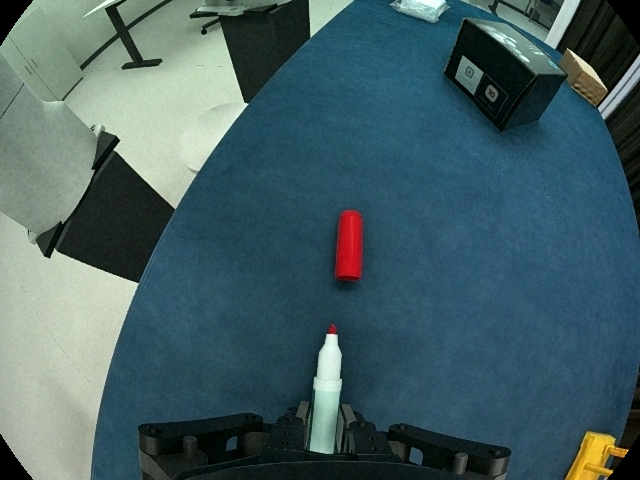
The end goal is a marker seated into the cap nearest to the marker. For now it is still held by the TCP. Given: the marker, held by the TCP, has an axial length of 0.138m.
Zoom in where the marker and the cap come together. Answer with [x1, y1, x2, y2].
[260, 250, 410, 400]
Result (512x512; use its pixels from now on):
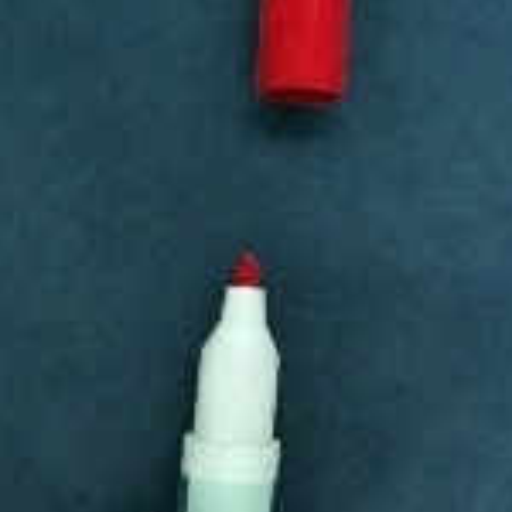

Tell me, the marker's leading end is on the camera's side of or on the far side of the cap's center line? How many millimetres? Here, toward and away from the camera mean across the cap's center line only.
Unclear from this view: probably between 6.0 mm to the camera's side and 8.0 mm to the far side. A closer look or another angle would help.
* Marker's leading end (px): [248, 252]
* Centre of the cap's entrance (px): [300, 95]
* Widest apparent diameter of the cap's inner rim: 76 px
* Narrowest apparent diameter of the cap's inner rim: 15 px
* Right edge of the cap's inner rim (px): [337, 97]
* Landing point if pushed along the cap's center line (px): [260, 91]
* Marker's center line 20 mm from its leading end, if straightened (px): [240, 361]
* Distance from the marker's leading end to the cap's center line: 7.8 mm
